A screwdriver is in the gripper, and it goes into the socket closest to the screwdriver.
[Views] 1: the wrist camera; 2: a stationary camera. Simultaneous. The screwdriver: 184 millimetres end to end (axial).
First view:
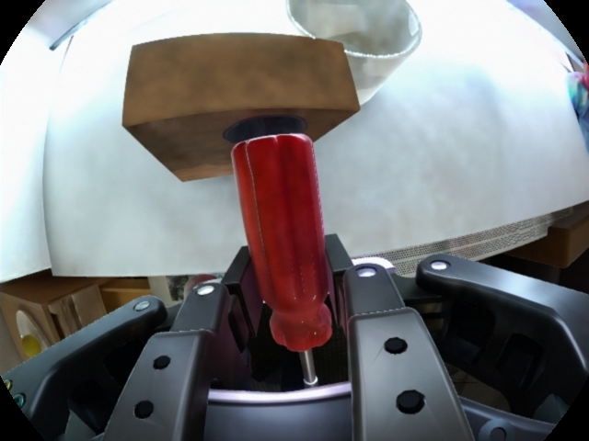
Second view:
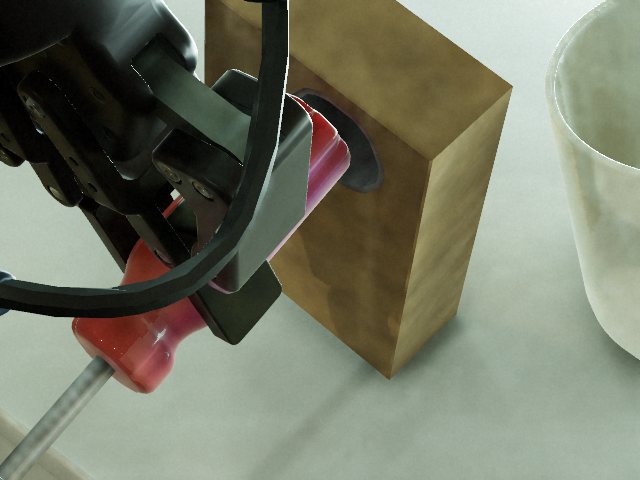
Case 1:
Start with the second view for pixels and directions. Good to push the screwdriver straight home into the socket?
Not yet. Tilt the screwdriver's rear end 7° up in the image and 8° towards the camera, pivoting on its leading end. Shift the screwdriver 7.4 mm down in the image and 12.2 mm away from the camera. Then slide it straight in.
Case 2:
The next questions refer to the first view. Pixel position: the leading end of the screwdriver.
[270, 137]
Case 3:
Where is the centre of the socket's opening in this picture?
[265, 131]
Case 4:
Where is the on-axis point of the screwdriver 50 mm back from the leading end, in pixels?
[290, 266]
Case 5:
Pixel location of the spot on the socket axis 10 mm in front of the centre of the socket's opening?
[268, 153]
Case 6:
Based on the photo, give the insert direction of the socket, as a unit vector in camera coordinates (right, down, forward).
[-0.14, -0.99, -0.07]
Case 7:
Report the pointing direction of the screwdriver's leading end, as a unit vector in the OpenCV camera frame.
[-0.14, -0.96, -0.26]
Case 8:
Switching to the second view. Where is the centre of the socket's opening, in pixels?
[335, 141]
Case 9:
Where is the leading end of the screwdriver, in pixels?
[314, 124]
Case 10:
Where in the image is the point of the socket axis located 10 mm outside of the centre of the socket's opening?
[311, 162]
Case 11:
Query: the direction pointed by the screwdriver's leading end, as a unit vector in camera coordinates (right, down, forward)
[0.63, -0.73, 0.28]
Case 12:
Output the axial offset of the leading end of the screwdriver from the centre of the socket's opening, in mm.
7.6 mm
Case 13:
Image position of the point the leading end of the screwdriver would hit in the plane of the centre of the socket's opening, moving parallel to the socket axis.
[333, 108]
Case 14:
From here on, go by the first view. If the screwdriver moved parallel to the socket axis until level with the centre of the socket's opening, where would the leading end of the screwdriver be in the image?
[267, 118]
